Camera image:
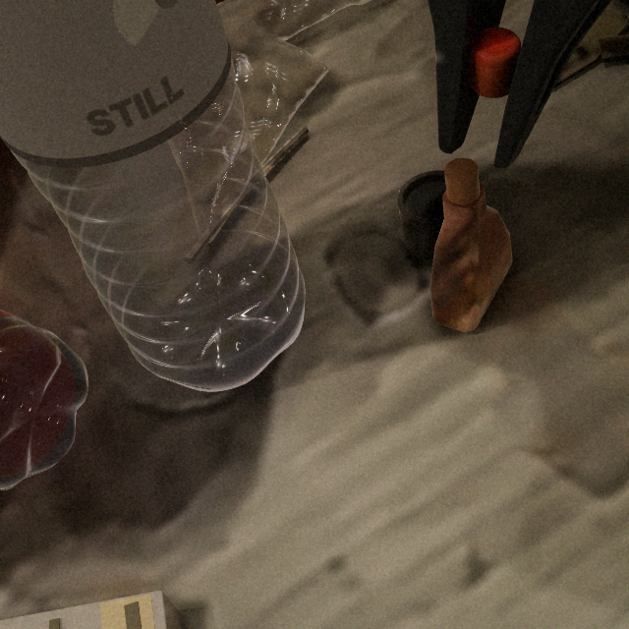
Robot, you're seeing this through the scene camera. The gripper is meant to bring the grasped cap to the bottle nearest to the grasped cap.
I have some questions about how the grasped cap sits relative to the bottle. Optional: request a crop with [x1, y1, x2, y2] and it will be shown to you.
[369, 20, 629, 280]
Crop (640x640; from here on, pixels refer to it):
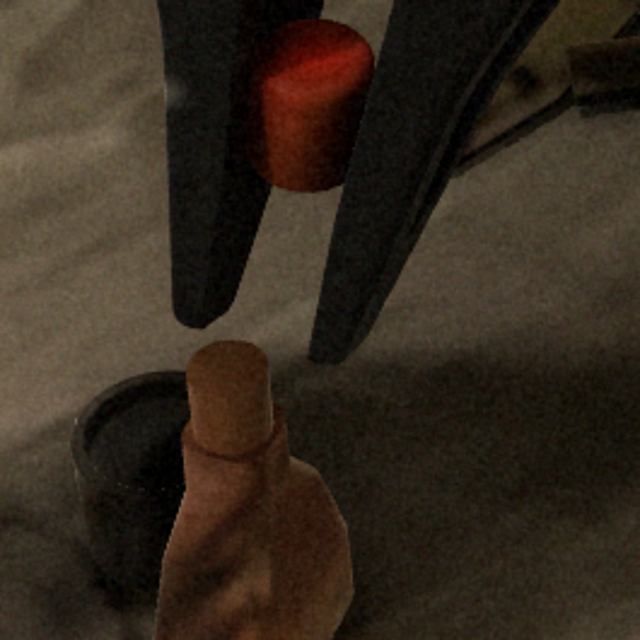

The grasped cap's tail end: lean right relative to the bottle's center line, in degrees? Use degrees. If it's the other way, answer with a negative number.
5

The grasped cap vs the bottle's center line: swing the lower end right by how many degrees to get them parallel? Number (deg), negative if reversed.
5

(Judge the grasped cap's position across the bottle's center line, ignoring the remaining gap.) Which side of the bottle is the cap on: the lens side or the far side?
the far side

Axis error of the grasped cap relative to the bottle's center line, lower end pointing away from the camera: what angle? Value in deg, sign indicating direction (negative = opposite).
8

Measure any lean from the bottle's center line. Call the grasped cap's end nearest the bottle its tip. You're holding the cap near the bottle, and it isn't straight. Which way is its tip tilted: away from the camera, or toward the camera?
away
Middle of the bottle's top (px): [227, 368]
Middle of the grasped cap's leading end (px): [307, 153]
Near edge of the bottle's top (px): [228, 397]
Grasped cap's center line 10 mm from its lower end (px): [312, 81]
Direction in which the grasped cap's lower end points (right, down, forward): [0.11, 0.50, 0.86]
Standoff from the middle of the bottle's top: 28.3 mm
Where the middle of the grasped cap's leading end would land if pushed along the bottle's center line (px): [319, 353]
